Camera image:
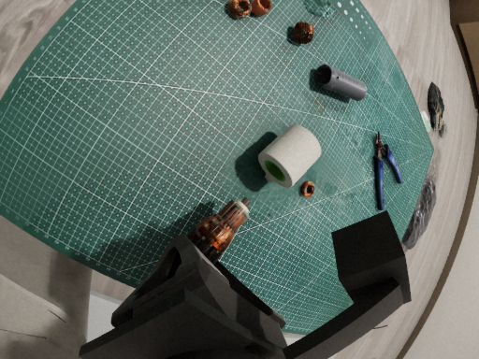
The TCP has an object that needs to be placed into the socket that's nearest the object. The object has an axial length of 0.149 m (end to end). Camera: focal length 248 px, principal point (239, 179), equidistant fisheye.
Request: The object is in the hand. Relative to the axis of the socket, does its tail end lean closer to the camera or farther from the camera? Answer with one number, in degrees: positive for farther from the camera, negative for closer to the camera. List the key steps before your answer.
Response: If it were straight, the object would be seen about 77° from end-on
It's seen about 78° from end-on
Its tail end leans 78 - 77 = 1° farther from the camera, so its leading end points closer to the camera
Answer: 1
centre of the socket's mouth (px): (274, 171)
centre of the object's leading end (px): (248, 199)
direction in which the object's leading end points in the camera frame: [0.69, -0.68, 0.24]
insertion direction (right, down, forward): [0.70, -0.66, 0.26]
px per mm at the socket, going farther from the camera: 0.4
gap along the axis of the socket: 36.4 mm
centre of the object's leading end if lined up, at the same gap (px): (244, 200)
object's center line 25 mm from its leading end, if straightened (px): (224, 222)
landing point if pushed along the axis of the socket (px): (279, 169)
